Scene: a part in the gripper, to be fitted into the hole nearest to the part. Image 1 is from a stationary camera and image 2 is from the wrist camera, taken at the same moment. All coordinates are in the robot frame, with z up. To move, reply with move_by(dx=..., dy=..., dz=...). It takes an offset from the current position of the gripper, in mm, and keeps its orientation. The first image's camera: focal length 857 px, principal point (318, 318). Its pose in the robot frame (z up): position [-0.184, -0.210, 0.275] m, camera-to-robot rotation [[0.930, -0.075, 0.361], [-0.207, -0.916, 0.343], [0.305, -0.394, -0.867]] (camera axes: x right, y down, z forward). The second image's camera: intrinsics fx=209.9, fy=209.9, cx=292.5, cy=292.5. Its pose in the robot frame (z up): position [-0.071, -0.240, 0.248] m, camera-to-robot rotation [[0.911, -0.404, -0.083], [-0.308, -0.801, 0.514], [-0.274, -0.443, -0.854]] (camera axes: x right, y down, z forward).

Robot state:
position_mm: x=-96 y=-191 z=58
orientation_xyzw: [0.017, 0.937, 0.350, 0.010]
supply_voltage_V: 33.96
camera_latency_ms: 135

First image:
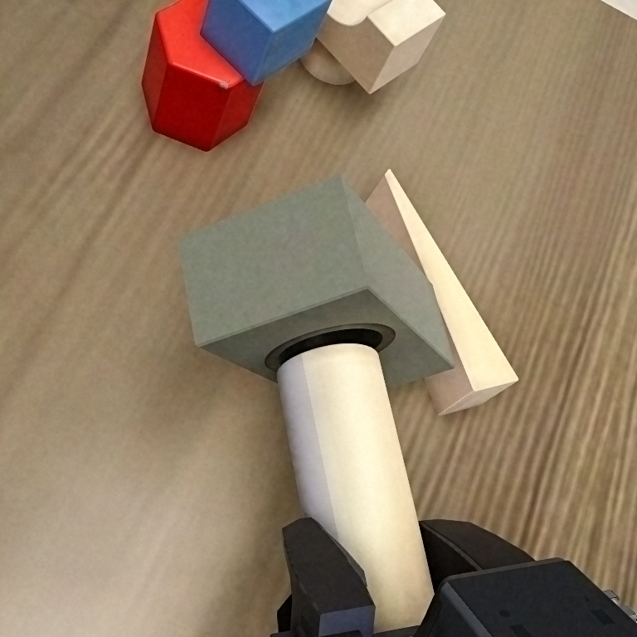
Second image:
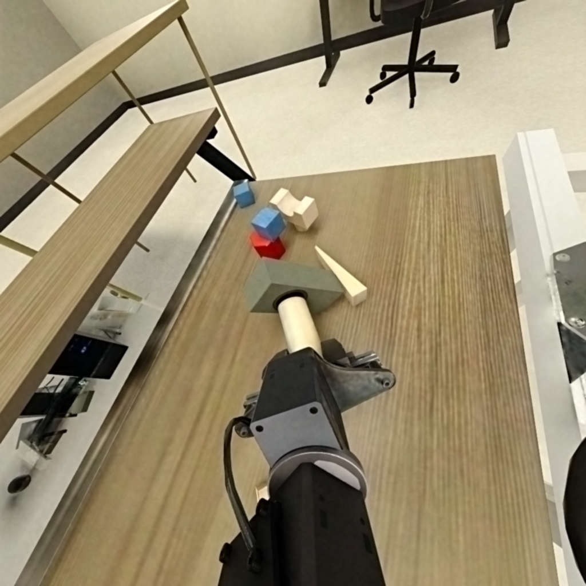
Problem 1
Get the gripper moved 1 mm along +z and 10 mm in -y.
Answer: move_by(dx=0, dy=-10, dz=1)
